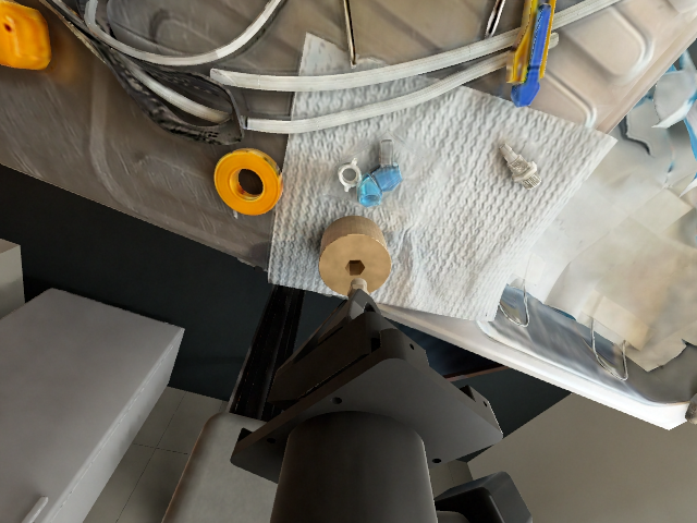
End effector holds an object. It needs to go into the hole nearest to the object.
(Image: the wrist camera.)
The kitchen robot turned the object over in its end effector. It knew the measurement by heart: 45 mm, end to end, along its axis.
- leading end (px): (358, 284)
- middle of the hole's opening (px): (355, 267)
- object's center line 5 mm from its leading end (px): (358, 287)
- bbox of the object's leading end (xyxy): [350, 277, 366, 291]
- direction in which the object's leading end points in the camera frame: [0.07, -0.46, 0.88]
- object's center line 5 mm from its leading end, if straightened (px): (359, 288)
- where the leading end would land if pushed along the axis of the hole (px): (357, 273)
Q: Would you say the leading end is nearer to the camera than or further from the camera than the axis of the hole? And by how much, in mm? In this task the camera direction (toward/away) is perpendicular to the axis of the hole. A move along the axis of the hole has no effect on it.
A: further, 6 mm
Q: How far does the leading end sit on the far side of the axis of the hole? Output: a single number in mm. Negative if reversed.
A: 6
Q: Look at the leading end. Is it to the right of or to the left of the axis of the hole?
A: right
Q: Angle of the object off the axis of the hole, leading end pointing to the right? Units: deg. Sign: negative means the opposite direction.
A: 6
